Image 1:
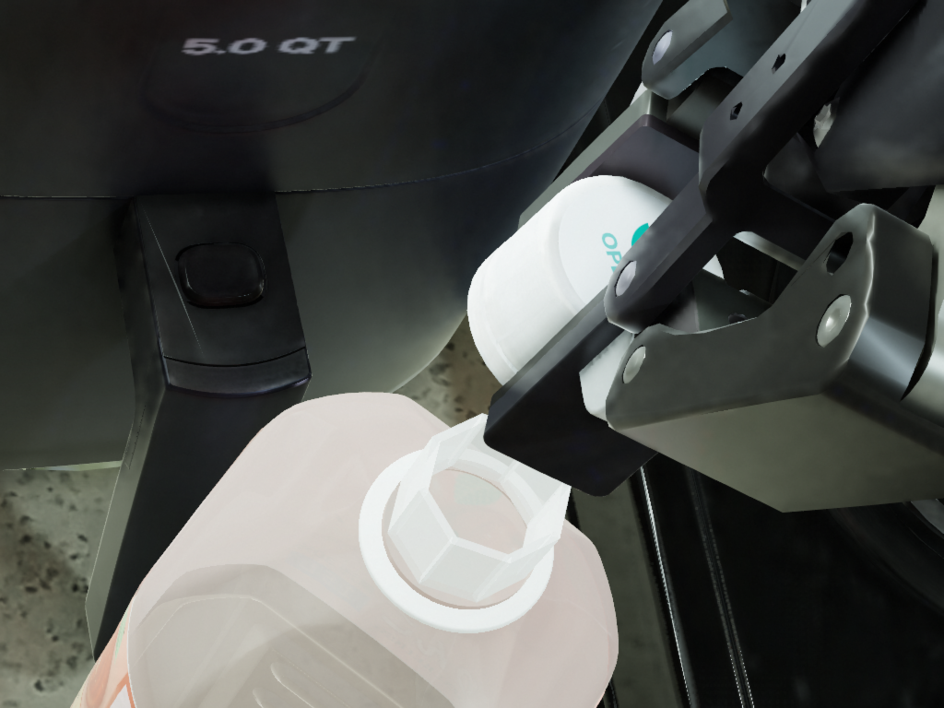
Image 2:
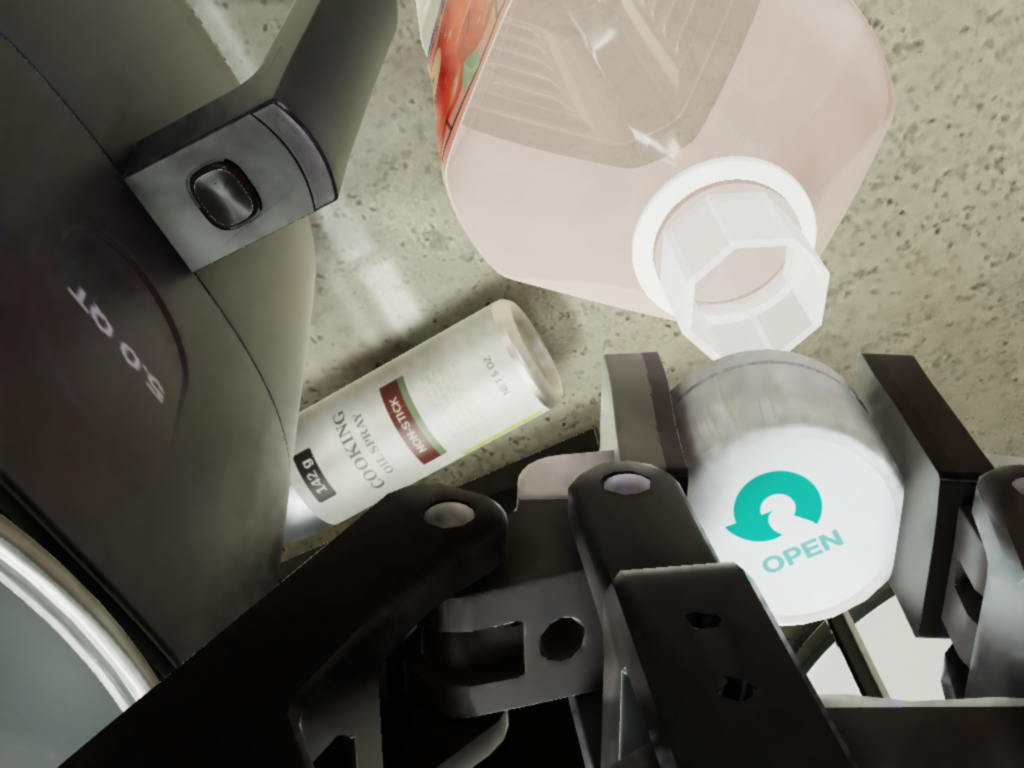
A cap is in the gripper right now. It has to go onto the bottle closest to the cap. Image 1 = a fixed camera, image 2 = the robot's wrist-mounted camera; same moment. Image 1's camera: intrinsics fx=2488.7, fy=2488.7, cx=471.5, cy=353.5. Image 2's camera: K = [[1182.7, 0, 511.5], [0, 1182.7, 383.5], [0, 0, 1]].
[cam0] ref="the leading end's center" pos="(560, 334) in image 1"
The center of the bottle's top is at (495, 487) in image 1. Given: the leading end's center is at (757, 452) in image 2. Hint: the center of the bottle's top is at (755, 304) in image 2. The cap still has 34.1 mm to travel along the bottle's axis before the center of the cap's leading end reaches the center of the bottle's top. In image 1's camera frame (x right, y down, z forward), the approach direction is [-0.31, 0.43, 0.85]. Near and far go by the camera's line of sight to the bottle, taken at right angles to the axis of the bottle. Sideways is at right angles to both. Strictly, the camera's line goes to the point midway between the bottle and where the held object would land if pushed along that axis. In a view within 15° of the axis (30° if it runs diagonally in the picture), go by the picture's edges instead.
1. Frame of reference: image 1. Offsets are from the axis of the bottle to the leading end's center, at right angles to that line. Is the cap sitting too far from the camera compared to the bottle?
Yes

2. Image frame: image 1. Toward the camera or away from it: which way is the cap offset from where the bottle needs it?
Away

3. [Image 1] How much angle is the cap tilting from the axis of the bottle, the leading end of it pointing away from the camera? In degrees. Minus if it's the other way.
-11

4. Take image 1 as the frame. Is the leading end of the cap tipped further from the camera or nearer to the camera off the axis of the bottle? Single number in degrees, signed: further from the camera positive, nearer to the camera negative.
-11

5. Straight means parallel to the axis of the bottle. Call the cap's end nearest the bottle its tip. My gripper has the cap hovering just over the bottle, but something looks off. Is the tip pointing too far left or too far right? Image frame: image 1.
Too far left.

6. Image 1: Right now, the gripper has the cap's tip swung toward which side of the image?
Left

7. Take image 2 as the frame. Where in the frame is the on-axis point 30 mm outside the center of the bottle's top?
(815, 410)

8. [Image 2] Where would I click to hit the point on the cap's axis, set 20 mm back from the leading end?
(782, 528)

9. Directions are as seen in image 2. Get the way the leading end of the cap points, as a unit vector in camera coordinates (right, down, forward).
[0.03, -0.42, 0.91]

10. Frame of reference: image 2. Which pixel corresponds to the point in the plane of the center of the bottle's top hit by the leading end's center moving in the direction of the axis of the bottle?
(698, 326)

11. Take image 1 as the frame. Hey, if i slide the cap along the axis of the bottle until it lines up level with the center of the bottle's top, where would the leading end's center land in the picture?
(486, 429)
